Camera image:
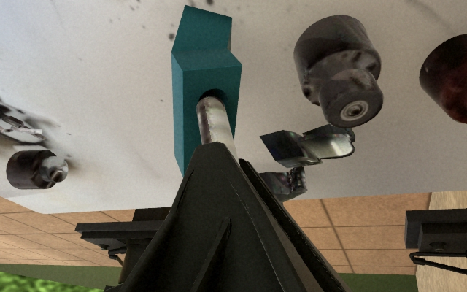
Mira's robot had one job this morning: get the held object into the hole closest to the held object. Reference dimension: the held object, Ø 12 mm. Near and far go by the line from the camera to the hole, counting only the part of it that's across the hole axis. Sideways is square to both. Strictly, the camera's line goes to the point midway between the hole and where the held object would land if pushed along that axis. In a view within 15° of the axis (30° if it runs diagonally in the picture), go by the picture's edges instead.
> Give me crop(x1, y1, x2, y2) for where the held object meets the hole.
crop(150, 60, 250, 160)
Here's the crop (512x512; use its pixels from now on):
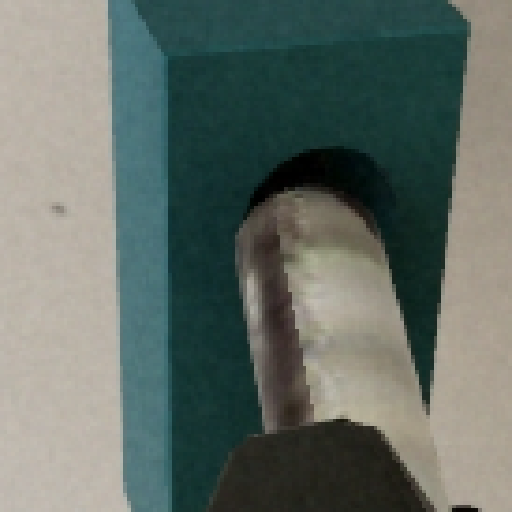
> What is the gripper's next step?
Swing the held object's rear end 13° right and 4° to the near side, pivoting on its leading end. Move the held object 2 mm right and 2 mm to the far side. Then guide it straight in.
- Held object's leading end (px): (305, 232)
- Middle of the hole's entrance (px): (320, 220)
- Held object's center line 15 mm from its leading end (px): (332, 360)
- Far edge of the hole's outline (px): (355, 275)
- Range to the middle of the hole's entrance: 14.6 cm
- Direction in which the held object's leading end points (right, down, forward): [-0.19, -0.74, 0.64]
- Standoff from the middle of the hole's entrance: 3 mm
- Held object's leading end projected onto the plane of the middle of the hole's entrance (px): (295, 216)
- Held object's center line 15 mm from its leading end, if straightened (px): (366, 331)
